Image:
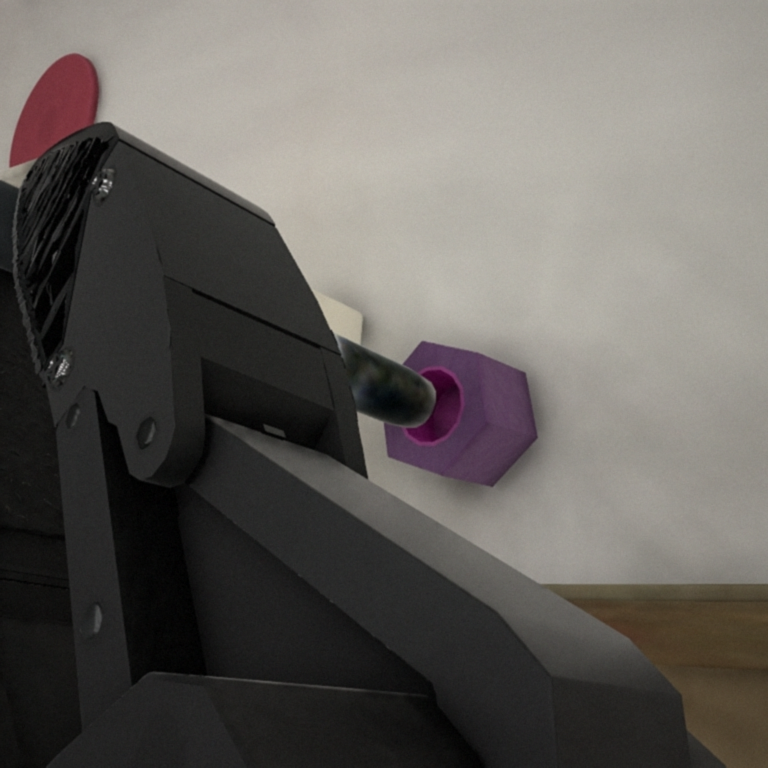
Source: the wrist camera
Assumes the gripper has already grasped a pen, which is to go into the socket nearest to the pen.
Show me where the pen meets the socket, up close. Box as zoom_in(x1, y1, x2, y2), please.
zoom_in(340, 300, 550, 510)
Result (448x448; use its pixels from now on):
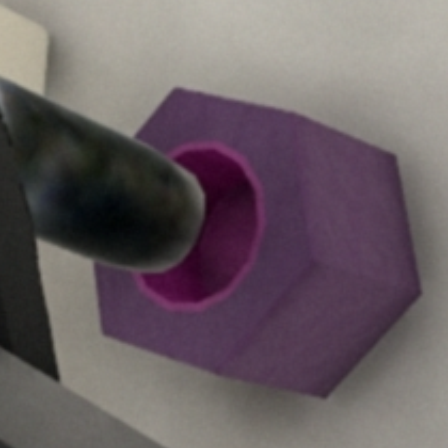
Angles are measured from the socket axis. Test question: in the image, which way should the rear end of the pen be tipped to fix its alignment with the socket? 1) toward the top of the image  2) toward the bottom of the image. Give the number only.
2
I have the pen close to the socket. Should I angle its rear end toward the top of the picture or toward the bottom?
Bottom
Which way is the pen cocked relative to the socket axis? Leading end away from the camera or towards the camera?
towards
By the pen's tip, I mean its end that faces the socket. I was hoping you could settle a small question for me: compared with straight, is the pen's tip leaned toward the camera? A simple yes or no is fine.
Yes
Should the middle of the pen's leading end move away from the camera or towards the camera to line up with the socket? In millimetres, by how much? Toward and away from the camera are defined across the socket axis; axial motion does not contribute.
5.5 mm away
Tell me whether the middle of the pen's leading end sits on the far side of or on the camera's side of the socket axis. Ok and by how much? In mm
5.5 mm to the camera's side
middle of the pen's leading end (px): [166, 222]
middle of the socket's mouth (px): [192, 225]
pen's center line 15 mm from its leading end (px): [87, 187]
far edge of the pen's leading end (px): [128, 210]
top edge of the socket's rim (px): [216, 149]
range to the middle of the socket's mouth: 24.6 cm
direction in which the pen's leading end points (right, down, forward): [0.67, 0.30, 0.68]
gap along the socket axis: 12.0 mm
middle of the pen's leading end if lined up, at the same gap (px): [137, 207]
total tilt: 6°
